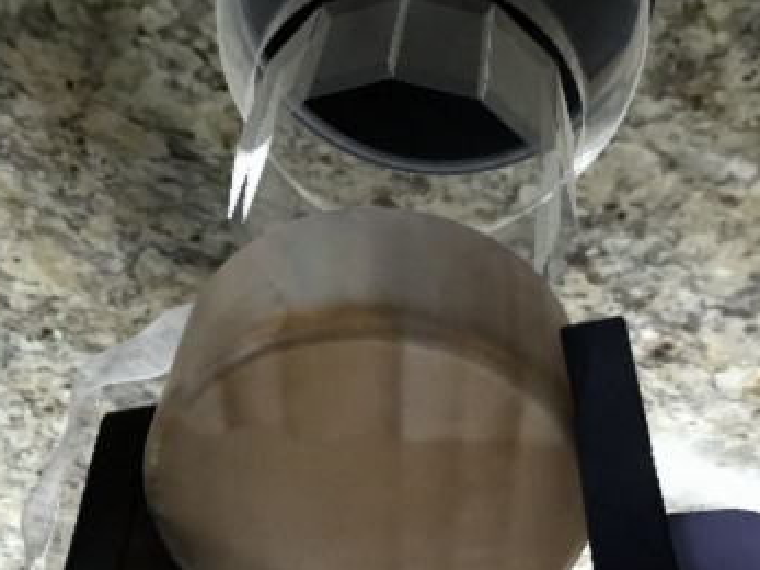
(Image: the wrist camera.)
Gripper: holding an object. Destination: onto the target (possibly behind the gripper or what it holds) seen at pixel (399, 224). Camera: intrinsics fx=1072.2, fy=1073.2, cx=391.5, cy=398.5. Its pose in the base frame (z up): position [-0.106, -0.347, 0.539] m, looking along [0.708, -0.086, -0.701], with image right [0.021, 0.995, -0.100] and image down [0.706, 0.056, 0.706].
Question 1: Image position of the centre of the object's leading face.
(380, 382)
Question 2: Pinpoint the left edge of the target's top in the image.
(227, 197)
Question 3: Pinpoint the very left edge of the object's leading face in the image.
(181, 355)
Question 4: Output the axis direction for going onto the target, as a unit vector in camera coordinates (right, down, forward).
[0.10, -0.71, 0.70]
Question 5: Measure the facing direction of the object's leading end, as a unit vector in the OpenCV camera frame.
[0.04, -0.62, 0.78]
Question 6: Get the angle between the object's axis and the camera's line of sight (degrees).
38
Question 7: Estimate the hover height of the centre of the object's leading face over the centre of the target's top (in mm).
14.0
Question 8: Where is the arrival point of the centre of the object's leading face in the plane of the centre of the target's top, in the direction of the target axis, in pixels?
(391, 309)
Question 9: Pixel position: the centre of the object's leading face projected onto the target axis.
(387, 296)
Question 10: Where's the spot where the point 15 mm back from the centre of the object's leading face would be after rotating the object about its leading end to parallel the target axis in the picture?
(366, 473)
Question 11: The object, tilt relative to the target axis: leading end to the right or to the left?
left
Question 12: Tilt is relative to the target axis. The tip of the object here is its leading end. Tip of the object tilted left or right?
Left
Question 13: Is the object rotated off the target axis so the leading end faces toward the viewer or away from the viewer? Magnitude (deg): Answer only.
7 deg away
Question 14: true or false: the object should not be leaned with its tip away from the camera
true
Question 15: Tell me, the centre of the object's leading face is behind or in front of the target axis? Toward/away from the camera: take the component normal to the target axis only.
behind
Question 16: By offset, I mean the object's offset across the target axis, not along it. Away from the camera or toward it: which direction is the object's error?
Away from the camera.
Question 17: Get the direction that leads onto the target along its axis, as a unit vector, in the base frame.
[0.00, 0.00, -1.00]
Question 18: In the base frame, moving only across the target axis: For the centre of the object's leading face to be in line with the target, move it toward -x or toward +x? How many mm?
13.8 mm -x
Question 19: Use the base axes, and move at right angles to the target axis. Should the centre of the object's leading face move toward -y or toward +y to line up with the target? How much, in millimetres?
1.3 mm +y
